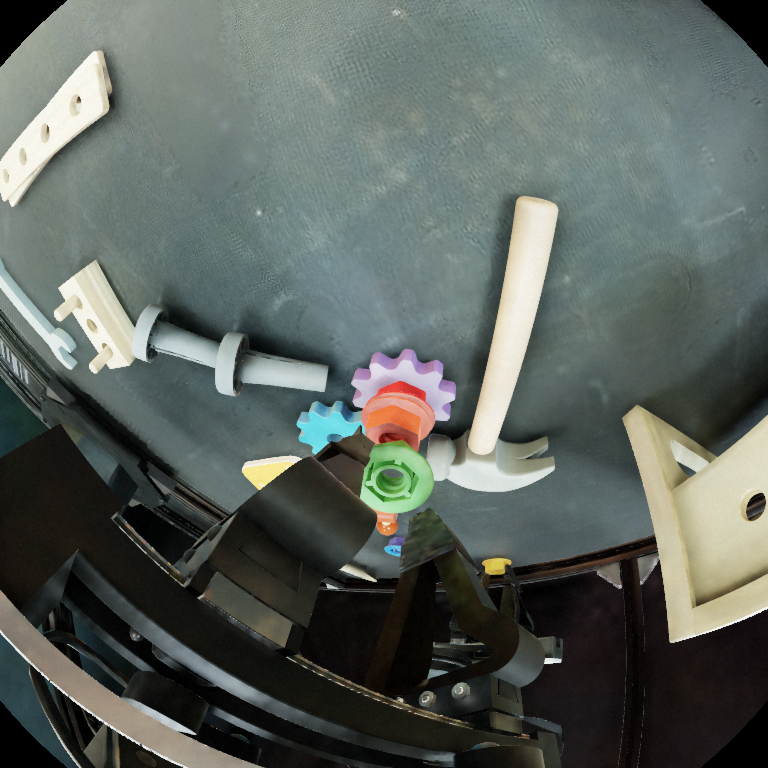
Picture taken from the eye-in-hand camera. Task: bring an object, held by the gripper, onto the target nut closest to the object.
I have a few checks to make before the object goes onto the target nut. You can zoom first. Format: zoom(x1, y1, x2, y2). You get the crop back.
zoom(340, 400, 450, 510)
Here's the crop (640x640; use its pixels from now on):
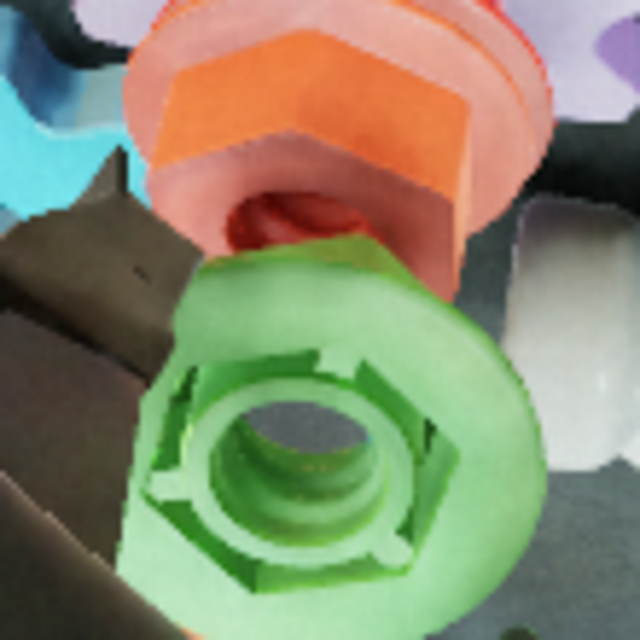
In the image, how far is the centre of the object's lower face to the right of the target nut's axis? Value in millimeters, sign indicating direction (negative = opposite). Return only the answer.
3.0
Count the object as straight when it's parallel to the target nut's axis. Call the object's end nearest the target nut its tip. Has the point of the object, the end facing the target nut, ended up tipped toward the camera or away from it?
Away from it
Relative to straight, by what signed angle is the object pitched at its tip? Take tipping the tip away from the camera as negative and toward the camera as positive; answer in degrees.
-25°
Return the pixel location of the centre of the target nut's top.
(301, 243)
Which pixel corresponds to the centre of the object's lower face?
(313, 382)
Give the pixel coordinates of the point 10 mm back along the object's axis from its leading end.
(301, 457)
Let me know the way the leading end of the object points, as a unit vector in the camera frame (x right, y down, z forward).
[0.11, -0.33, 0.94]
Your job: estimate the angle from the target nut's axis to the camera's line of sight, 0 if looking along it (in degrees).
54°
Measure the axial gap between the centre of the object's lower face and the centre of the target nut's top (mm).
12.6 mm
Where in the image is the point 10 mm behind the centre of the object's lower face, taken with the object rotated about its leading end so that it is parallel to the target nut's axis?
(291, 495)
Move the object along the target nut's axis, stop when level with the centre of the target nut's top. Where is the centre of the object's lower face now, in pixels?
(338, 250)
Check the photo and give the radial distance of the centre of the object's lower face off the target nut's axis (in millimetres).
3.0 mm
